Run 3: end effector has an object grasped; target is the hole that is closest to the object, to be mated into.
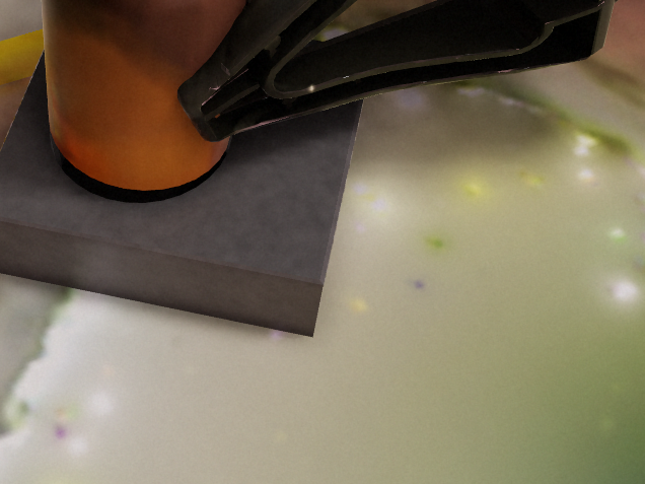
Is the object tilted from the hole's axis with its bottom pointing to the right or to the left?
left
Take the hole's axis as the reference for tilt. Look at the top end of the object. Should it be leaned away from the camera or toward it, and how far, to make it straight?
Toward the camera, 2 degrees
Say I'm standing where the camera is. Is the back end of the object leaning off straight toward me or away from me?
Away
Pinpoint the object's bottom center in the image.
(140, 120)
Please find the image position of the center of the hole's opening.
(141, 128)
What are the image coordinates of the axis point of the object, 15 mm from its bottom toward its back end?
(144, 56)
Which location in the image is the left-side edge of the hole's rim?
(49, 136)
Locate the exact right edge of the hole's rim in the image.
(231, 121)
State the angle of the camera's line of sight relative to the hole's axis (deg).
42
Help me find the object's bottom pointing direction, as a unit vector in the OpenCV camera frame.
[-0.11, 0.48, 0.87]
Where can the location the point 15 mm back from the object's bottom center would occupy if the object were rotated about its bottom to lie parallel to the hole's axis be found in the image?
(134, 59)
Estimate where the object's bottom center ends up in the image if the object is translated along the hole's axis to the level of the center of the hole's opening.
(142, 131)
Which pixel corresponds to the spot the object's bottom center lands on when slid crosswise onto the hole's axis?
(140, 117)
